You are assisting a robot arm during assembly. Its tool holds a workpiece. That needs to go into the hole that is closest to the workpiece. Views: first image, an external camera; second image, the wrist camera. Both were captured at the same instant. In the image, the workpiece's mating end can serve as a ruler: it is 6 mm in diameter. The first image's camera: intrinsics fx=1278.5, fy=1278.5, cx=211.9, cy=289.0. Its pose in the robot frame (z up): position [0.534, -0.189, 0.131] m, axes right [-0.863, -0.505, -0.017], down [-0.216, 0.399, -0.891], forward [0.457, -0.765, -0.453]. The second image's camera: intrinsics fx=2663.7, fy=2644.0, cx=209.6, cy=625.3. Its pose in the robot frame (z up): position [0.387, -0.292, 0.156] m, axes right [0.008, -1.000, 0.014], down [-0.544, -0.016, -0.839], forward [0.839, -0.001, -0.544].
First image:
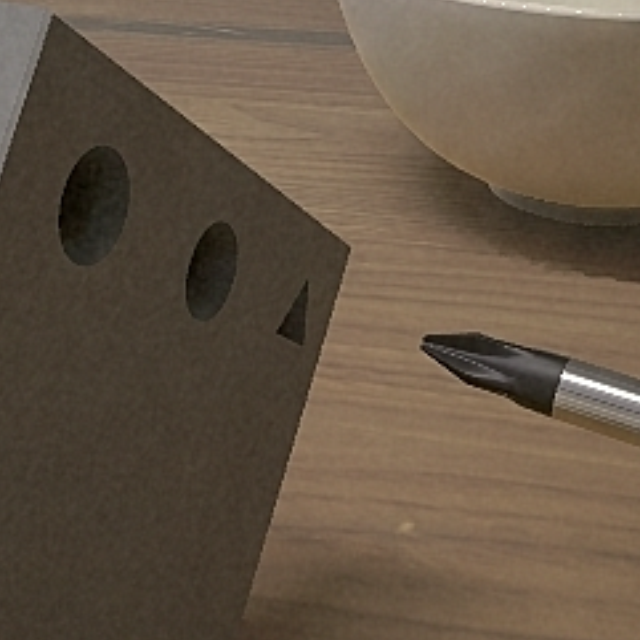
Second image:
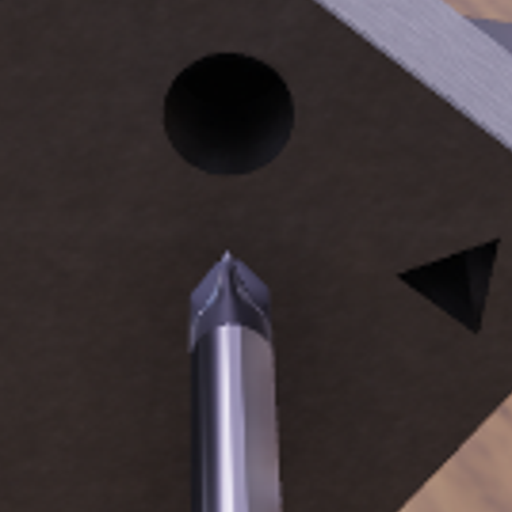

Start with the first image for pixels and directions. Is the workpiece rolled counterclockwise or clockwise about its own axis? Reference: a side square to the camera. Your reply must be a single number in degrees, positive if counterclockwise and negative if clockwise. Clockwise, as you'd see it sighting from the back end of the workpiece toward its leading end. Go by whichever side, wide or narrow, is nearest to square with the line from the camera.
-7
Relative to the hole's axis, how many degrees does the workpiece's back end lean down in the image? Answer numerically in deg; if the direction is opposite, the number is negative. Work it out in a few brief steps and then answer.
Leading end at [423, 342]
10 mm back along its center line: [521, 374]
If it were straight, that would be at [522, 367]
The difference has a component of 7.1 px down in the image
At about 10.52 px/mm, that's 7.1 / 10.52 = 0.7 mm
Its back end leans asin(0.7 / 10) = 4° that way, so its leading end points up in the image
So: 4
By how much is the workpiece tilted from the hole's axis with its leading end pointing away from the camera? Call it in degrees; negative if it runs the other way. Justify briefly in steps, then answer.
Leading end at [423, 342]
10 mm back along its center line: [521, 374]
If it were straight, that would be at [522, 367]
The difference has a component of 1.4 px farther from the camera
At about 2.47 px/mm, that's 1.4 / 2.47 = 0.6 mm
Its back end leans asin(0.6 / 10) = 3° that way, so its leading end points closer to the camera
So: -3
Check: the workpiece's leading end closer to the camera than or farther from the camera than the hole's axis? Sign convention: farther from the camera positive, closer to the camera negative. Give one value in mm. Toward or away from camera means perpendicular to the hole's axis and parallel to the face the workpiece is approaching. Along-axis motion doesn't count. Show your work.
The first image: leading end at [423, 342], hole at [212, 271]
The second image: leading end at [229, 262], hole at [228, 115]
Let g be the gap along the axis, d the offset away from the first image's camera, and s the offset downward in the first image
s ≈ 1.9 mm
In the first image it looks 21.8 mm out along the axis: 0.89 g + 0.46 d = 21.8
In the second image it looks 0.1 mm across the axis (right is positive): 0.86 d - 0.52 s = 0.1
Solving: g = 23.8 mm, d = 1.3 mm
So: 1.3
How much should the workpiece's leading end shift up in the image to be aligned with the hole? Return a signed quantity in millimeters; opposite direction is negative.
1.9
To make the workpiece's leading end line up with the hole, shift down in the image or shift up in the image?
up
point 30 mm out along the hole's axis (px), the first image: [483, 337]
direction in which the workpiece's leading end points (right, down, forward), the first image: [-0.87, -0.29, 0.41]
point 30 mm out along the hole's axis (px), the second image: [227, 269]
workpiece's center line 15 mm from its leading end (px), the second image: [231, 367]
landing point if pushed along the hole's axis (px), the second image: [229, 140]
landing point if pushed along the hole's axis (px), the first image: [213, 290]
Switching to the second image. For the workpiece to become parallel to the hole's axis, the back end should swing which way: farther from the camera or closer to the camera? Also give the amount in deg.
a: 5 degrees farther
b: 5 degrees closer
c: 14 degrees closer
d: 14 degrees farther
b
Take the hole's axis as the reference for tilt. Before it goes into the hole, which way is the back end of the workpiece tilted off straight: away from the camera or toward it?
The back end is tilted 5° away from the camera.
